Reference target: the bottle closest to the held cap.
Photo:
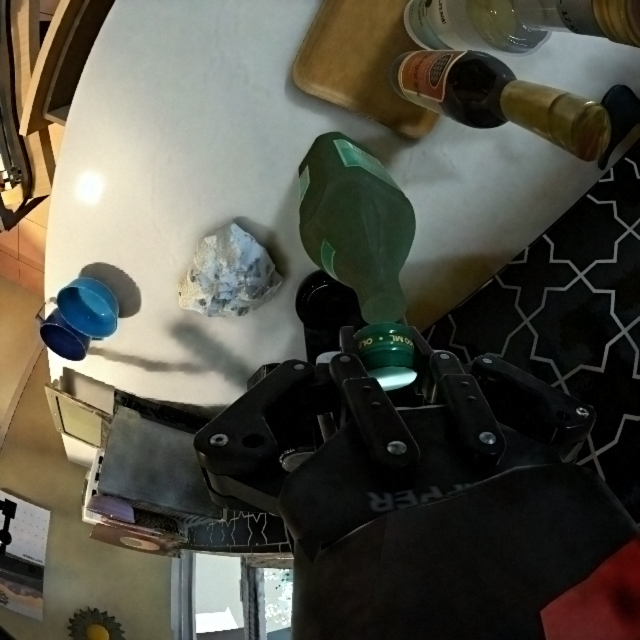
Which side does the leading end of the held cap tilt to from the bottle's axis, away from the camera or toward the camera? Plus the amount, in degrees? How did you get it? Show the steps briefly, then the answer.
If it were straight, the held cap would be seen about 52° from end-on
It's seen about 60° from end-on
Its rear end leans 60 - 52 = 8° away from the camera, so its leading end points toward the camera
Final answer: Toward, 8 deg

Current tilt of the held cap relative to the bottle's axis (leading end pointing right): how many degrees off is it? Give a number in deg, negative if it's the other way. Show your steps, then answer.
Leading end at [381, 338]
20 mm back along its center line: [385, 373]
If it were straight, that would be at [389, 370]
The difference has a component of 4.6 px left
At about 2.1 px/mm, that's 4.6 / 2.1 = 2.2 mm
Its rear end leans asin(2.2 / 20) = 6° that way, so its leading end points right
Final answer: 6

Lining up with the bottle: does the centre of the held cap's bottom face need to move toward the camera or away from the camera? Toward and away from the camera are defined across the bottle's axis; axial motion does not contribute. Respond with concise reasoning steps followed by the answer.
Leading end at [381, 338], bottle at [384, 310]
Gap along the axis ≈ 14.9 mm
Pushed straight on, it lands at [376, 317]
Its miss has a component of 4.6 px away from the camera
Scale that way ≈ 1.27 px/mm
Offset = 4.6 / 1.27 = 3.6 mm
Final answer: Toward
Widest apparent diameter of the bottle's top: 47 px
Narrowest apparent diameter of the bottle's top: 32 px
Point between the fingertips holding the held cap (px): [376, 342]
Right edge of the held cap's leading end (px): [411, 332]
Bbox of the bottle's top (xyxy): [361, 292, 407, 325]
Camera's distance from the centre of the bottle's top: 16.7 cm
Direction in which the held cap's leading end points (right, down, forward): [0.00, -0.82, 0.57]
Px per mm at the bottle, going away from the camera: 1.3
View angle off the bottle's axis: 47 deg
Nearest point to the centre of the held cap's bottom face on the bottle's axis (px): [390, 330]
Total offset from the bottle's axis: 6.5 mm
